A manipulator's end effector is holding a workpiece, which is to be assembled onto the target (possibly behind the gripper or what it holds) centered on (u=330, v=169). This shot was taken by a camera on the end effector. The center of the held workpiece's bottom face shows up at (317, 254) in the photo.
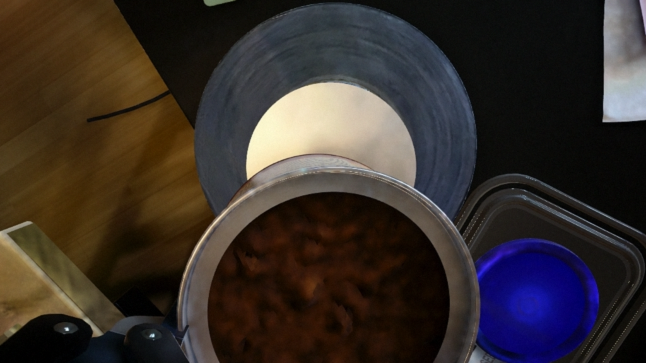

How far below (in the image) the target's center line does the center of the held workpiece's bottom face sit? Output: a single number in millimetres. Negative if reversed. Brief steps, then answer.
Leading end at (317, 254), target at (330, 169)
Gap along the axis ≈ 7.5 mm
Pushed straight on, it lands at (318, 248)
Its miss has a component of 79.5 px toward the bottom of the picture
Scale that way ≈ 2.27 px/mm
Offset = 79.5 / 2.27 = 35.0 mm
Answer: 35.0
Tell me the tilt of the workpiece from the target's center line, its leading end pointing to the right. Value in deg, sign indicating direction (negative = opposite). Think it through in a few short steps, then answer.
Leading end at (317, 254)
50 mm back along its center line: (329, 302)
If it were straight, that would be at (305, 309)
The difference has a component of 23.7 px to the right
At about 3.24 px/mm, that's 23.7 / 3.24 = 7.3 mm
Its back end leans asin(7.3 / 50) = 8° that way, so its leading end points to the left
Answer: -8
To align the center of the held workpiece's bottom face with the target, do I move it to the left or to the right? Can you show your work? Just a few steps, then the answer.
Leading end at (317, 254), target at (330, 169)
Gap along the axis ≈ 7.5 mm
Pushed straight on, it lands at (318, 248)
Its miss has a component of 11.7 px to the left
Scale that way ≈ 2.33 px/mm
Offset = 11.7 / 2.33 = 5.0 mm
Answer: Right
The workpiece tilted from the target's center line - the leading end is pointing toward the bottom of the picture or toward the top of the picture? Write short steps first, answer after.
Leading end at (317, 254)
50 mm back along its center line: (329, 302)
If it were straight, that would be at (305, 309)
The difference has a component of 6.8 px toward the top of the picture
At about 3.04 px/mm, that's 6.8 / 3.04 = 2.2 mm
Its back end leans asin(2.2 / 50) = 3° that way, so its leading end points toward the bottom of the picture
Answer: Down
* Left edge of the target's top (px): (245, 168)
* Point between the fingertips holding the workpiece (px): (301, 326)
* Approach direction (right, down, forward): [0.06, -0.18, 0.98]
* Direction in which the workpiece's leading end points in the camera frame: [-0.09, -0.13, 0.99]
